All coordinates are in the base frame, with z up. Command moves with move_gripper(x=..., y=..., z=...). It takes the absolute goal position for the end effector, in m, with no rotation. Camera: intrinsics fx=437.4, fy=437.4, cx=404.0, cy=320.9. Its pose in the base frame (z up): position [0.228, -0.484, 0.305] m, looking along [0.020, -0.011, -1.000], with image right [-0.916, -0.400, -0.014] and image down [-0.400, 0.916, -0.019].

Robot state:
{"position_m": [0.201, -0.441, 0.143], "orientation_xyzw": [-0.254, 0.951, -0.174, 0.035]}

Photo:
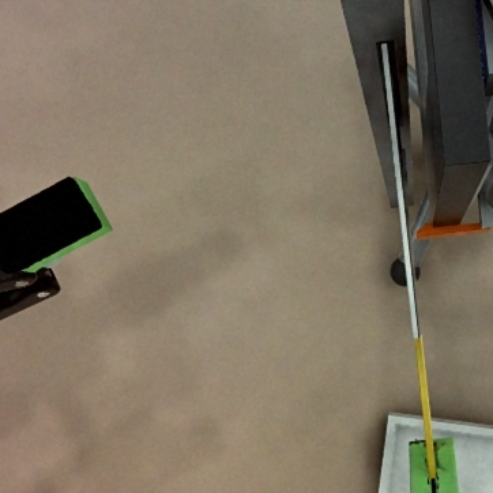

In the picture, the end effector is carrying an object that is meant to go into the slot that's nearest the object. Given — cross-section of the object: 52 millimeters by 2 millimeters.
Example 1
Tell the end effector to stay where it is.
move_gripper(x=0.201, y=-0.441, z=0.143)
